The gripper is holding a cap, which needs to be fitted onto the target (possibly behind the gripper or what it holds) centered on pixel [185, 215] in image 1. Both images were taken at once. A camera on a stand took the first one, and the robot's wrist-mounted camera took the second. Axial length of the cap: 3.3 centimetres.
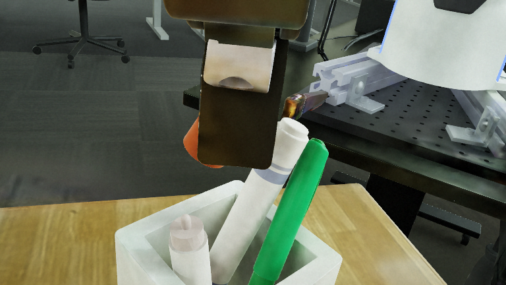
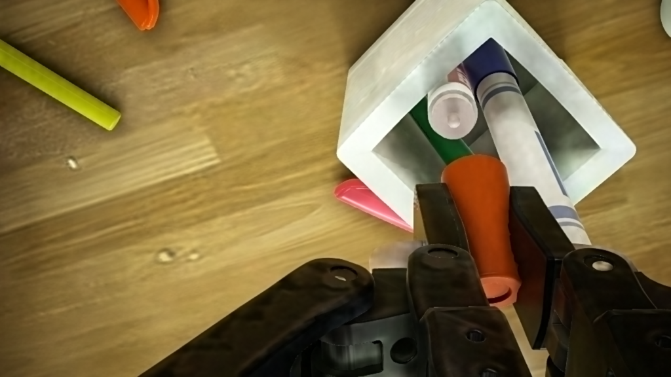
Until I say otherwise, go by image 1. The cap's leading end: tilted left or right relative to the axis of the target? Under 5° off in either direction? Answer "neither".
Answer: Left
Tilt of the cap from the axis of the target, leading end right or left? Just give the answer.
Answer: Left
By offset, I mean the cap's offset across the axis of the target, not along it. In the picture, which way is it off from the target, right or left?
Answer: right
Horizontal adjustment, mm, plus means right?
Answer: -5 mm
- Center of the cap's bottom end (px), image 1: (204, 151)
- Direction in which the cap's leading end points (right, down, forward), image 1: [-0.56, 0.73, 0.38]
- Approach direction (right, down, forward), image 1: [-0.12, 0.87, 0.48]
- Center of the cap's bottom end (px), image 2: (473, 175)
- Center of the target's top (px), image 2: (454, 123)
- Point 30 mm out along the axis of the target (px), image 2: (465, 165)
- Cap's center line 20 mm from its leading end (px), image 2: (483, 243)
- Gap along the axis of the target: 25 mm
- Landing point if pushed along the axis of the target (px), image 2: (463, 138)
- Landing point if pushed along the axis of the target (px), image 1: (199, 212)
